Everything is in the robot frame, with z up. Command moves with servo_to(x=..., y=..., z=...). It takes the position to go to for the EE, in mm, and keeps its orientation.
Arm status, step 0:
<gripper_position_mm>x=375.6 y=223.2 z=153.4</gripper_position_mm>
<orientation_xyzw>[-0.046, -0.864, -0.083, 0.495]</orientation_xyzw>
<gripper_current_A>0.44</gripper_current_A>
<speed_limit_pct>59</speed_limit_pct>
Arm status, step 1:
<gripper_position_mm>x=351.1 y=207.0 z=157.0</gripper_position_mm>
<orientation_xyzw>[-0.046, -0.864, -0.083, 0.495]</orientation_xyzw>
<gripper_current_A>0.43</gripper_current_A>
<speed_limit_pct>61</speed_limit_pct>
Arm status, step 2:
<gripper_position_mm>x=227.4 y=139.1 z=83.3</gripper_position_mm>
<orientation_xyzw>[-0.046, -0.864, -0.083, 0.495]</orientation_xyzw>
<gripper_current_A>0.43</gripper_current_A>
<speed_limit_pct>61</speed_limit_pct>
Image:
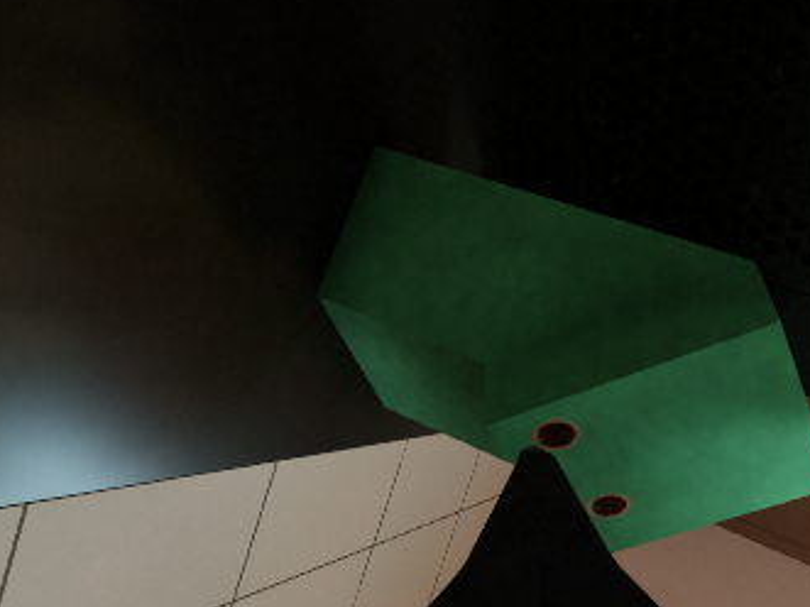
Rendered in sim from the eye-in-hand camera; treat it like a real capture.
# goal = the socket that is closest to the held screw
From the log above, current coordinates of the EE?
x=227.4 y=139.1 z=83.3

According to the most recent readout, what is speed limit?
61%

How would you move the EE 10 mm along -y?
servo_to(x=227.4, y=129.1, z=83.3)

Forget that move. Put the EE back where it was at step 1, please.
servo_to(x=351.1, y=207.0, z=157.0)
